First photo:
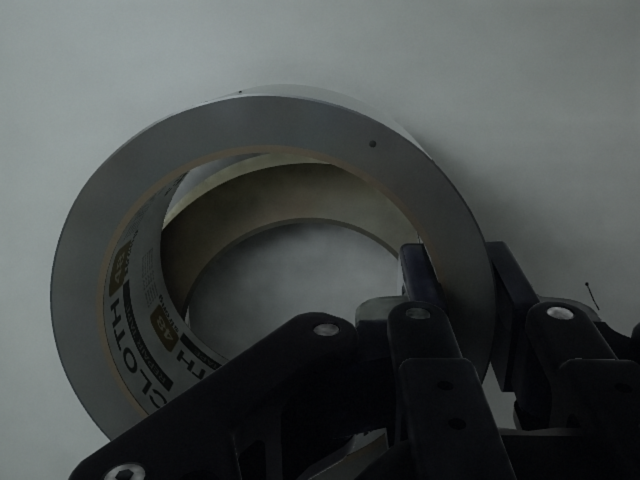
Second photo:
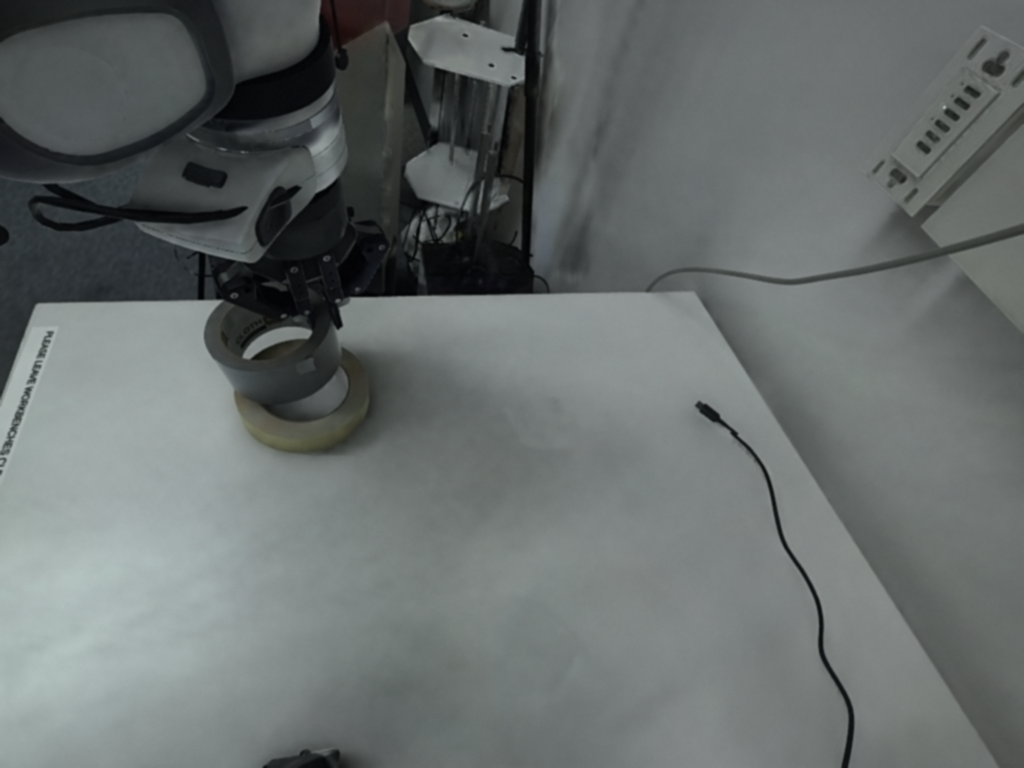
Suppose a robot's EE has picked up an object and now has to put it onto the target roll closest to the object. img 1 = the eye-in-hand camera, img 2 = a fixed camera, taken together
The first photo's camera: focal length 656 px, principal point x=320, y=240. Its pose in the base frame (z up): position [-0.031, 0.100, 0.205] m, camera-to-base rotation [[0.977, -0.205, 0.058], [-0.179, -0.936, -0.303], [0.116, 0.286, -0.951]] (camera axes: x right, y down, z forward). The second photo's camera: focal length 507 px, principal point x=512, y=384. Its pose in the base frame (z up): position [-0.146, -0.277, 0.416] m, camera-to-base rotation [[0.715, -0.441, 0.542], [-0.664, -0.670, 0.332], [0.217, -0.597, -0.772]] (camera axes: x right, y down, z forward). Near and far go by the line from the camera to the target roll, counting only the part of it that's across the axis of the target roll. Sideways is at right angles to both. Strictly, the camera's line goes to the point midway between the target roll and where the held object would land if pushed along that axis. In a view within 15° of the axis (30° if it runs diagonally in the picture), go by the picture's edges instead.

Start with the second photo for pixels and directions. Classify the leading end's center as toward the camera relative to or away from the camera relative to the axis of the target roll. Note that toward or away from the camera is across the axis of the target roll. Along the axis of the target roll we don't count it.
Away
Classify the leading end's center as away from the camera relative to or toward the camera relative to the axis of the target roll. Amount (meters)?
Away, 0.029 m
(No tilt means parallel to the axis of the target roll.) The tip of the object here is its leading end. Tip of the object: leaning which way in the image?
Right
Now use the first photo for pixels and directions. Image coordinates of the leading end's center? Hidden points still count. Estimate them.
x=288, y=258
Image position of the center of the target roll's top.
x=306, y=339
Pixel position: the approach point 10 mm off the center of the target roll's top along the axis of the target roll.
x=309, y=353
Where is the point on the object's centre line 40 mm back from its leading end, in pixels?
x=275, y=307
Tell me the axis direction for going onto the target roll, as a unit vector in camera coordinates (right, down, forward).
[-0.12, -0.29, 0.95]
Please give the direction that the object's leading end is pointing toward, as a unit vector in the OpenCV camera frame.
[0.03, -0.27, 0.96]
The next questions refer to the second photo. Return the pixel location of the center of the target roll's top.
x=303, y=385
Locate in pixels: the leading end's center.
x=285, y=358
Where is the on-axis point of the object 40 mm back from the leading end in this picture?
x=272, y=330
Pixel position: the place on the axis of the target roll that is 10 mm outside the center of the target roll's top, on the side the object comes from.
x=302, y=378
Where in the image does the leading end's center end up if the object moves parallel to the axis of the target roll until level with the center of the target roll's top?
x=286, y=363
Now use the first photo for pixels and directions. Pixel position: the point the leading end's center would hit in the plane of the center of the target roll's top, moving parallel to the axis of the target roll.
x=286, y=250
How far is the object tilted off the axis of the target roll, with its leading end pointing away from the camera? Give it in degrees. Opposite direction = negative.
3
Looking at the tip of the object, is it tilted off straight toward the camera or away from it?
Away
